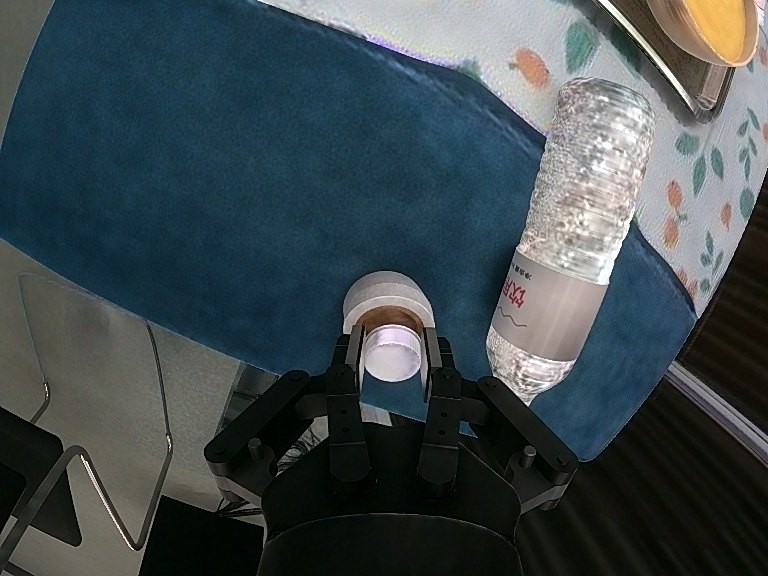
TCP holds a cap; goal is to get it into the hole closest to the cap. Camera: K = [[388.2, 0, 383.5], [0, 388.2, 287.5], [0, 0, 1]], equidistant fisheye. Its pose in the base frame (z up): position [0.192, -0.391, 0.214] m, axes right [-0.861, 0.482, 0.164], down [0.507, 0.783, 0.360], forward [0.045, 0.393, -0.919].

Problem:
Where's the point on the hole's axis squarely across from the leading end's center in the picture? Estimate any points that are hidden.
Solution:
(389, 343)
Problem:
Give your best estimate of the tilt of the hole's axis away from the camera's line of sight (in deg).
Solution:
44
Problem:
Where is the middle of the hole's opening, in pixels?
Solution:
(389, 332)
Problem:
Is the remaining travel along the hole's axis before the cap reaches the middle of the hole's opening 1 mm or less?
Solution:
No
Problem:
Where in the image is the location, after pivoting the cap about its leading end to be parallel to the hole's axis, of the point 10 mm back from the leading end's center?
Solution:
(393, 359)
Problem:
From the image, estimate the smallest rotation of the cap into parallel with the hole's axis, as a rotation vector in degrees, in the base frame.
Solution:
[-3, -2, 1]
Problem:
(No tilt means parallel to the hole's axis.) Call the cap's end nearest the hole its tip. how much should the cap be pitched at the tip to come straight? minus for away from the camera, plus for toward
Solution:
+3°
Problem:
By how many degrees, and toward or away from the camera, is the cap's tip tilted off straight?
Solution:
3 degrees, away from the camera.
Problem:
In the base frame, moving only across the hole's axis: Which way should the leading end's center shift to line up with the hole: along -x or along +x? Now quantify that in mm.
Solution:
0.8 mm +x
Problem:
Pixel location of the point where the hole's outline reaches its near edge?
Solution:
(388, 310)
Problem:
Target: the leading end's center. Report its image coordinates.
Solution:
(393, 345)
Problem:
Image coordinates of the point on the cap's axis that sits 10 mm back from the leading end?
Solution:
(392, 358)
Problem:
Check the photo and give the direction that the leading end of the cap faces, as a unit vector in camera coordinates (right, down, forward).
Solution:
[0.04, -0.57, 0.82]
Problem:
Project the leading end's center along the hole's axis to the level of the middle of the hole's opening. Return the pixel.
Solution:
(392, 334)
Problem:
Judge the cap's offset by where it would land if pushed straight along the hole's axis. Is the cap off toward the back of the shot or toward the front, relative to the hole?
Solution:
Toward the back
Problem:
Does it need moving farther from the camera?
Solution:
No.
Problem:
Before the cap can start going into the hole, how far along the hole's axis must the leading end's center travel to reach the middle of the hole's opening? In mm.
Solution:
9.1 mm
